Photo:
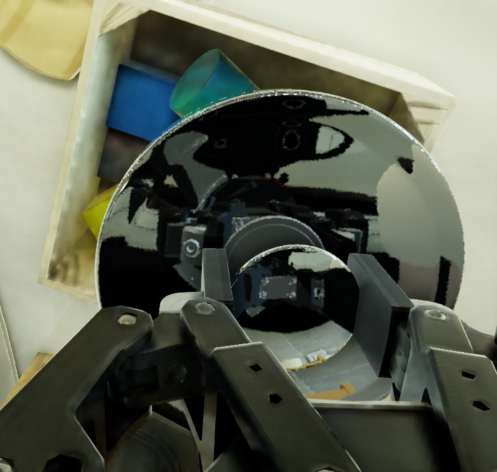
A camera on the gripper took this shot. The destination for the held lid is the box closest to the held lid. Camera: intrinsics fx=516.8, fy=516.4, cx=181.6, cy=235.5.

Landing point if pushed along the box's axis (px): [272, 245]
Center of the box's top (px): [216, 205]
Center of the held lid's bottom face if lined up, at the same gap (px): [210, 221]
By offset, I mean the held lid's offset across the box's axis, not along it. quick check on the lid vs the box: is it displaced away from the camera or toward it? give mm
away from the camera, 13.4 mm
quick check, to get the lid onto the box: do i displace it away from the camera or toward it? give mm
toward the camera, 13.4 mm
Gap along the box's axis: 16.6 mm
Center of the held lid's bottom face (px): [271, 264]
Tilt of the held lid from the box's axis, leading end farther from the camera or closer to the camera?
Farther
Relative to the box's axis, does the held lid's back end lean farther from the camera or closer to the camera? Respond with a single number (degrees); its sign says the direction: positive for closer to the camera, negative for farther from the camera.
9
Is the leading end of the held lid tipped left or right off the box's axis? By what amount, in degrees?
Left, 9°
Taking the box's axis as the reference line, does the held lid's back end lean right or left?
Right
